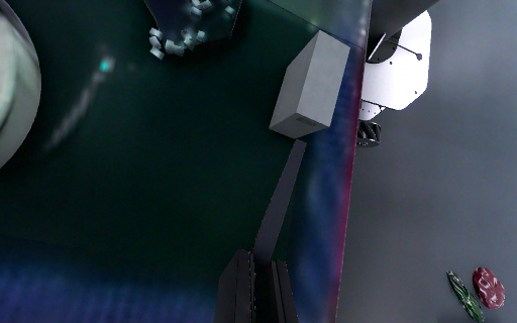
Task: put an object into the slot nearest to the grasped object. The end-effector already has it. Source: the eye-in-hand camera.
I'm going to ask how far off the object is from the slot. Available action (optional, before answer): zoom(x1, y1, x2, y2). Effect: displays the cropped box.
zoom(260, 90, 370, 200)
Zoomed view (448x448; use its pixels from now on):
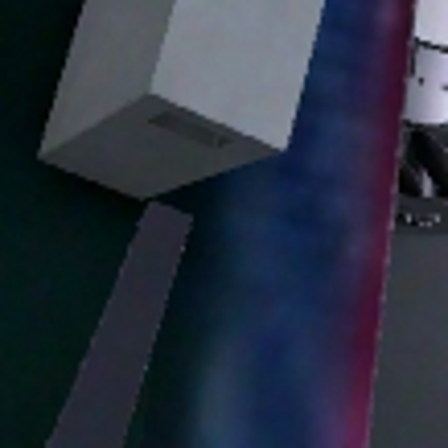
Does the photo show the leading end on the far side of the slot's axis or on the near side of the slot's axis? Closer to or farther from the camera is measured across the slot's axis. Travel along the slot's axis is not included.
far side
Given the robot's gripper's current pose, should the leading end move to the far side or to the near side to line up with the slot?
near side
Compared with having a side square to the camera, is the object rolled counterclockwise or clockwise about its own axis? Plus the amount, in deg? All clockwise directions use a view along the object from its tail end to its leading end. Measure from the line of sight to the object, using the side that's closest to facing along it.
Hard to tell from this view: probably between 32° clockwise and 1° clockwise. I'd look again from closer, or from another side.
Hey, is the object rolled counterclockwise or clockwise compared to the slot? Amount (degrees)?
Hard to tell from this view: probably between 1° clockwise and 30° counterclockwise. A closer look or another angle would help.
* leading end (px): (170, 209)
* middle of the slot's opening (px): (191, 130)
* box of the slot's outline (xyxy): [147, 110, 235, 149]
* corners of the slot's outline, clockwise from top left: (147, 120), (165, 110), (235, 141), (214, 149)
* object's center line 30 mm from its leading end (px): (103, 392)
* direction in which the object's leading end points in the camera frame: [0.36, -0.93, 0.11]
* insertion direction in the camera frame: [0.29, -0.95, 0.14]
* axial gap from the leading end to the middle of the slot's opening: 11.7 mm
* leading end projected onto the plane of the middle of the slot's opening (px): (190, 139)
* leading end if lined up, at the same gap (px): (171, 202)
